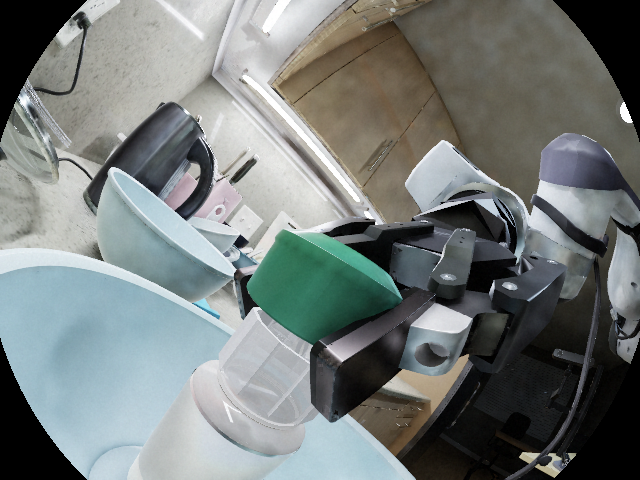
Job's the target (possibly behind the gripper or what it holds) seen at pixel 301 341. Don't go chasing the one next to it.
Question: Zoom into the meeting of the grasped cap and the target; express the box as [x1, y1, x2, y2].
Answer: [220, 250, 420, 450]
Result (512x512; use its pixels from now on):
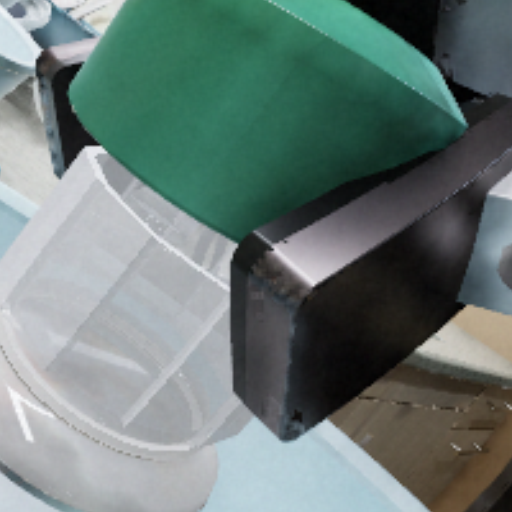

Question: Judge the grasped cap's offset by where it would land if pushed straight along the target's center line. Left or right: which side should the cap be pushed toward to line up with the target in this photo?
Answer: right

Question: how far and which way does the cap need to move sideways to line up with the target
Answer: 2.6 mm right

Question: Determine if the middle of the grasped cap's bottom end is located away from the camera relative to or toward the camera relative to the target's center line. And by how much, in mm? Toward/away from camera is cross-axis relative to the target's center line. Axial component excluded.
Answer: Toward, 0.8 mm

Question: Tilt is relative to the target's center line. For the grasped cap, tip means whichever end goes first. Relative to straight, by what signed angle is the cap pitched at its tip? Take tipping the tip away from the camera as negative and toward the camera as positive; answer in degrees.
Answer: -6.2°

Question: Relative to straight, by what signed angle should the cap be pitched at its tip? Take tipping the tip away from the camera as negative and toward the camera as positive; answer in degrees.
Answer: +6.2°
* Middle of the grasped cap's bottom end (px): [220, 182]
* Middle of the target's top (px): [209, 234]
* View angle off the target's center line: 79.2 degrees
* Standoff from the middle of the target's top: 5.9 mm
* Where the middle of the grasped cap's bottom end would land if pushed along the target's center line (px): [190, 221]
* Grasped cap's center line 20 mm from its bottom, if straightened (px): [323, 41]
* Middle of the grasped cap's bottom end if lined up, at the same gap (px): [239, 195]
